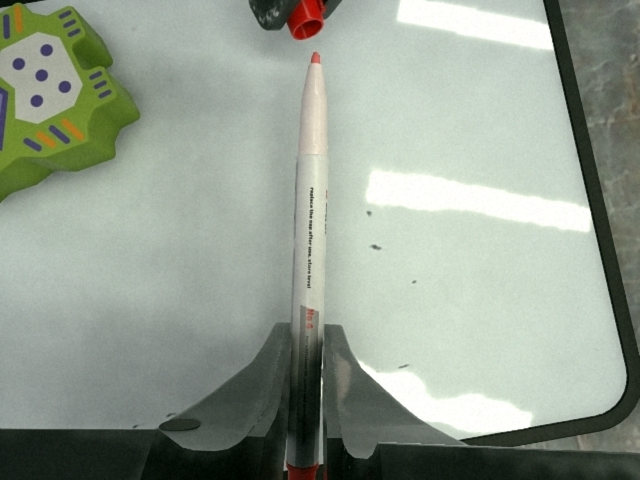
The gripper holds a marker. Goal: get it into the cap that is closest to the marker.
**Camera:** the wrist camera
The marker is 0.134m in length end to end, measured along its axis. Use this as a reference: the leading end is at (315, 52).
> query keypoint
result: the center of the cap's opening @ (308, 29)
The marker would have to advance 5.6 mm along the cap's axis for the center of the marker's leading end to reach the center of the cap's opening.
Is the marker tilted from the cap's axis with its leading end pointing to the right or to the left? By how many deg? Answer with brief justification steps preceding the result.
Leading end at (315, 52)
50 mm back along its center line: (310, 213)
If it were straight, that would be at (373, 202)
The difference has a component of 62.6 px to the left
At about 3.27 px/mm, that's 62.6 / 3.27 = 19.1 mm
Its rear end leans asin(19.1 / 50) = 22° that way, so its leading end points to the right
Final answer: right, 22°
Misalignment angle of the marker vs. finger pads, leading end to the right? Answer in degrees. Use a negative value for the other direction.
1
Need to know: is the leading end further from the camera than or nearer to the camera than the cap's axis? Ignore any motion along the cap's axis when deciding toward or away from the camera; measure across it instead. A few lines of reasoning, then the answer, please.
Leading end at (315, 52), cap at (308, 29)
Gap along the axis ≈ 5.6 mm
Pushed straight in, it lands at (309, 35)
Its miss has a component of 6.4 px further from the camera
Scale that way ≈ 1.65 px/mm
Offset = 6.4 / 1.65 = 3.9 mm
Final answer: further
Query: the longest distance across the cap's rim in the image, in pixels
29 px
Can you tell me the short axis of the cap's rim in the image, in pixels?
15 px
